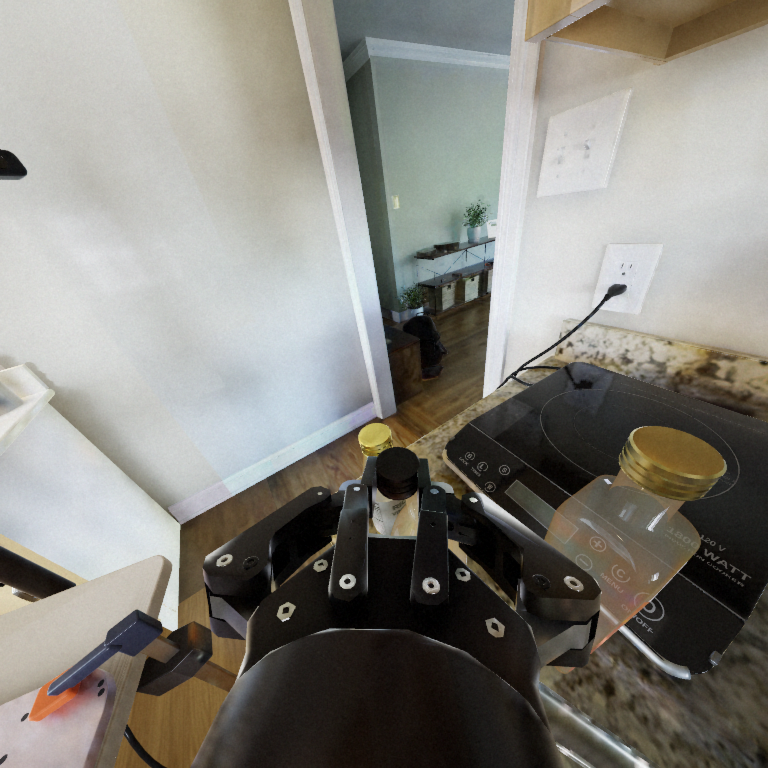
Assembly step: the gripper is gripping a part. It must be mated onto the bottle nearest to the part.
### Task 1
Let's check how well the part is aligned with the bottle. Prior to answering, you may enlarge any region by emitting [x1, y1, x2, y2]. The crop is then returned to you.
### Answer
[340, 420, 480, 560]
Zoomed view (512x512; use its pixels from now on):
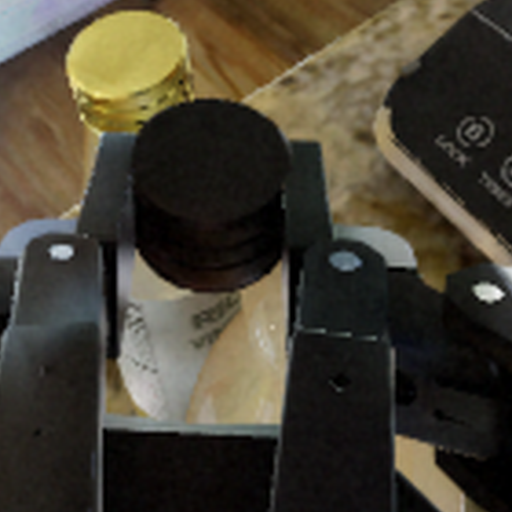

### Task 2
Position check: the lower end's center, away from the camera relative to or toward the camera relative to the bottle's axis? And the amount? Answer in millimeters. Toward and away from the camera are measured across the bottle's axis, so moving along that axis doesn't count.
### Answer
toward, 0.5 mm

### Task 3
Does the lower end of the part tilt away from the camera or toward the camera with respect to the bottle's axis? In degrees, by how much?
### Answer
toward, 1°

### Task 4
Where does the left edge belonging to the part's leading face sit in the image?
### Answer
(131, 227)

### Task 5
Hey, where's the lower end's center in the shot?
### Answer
(210, 222)

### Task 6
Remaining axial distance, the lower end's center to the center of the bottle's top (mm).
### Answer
24.5 mm

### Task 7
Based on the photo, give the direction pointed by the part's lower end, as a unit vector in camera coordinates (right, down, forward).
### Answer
[0.04, 0.84, 0.53]

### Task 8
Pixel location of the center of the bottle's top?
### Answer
(302, 285)

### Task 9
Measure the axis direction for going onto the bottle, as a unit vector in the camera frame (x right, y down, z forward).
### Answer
[0.14, 0.82, 0.55]

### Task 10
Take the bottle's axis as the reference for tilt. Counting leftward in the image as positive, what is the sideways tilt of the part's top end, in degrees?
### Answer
-6°

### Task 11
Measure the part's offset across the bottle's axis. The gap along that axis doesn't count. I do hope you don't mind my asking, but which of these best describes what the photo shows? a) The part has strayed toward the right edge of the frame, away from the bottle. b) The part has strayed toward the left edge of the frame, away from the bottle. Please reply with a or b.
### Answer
b

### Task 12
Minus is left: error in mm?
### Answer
-15.7 mm

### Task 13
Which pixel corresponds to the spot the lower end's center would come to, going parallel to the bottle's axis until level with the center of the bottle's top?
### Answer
(224, 298)

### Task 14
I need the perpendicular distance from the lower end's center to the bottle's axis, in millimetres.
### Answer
15.7 mm
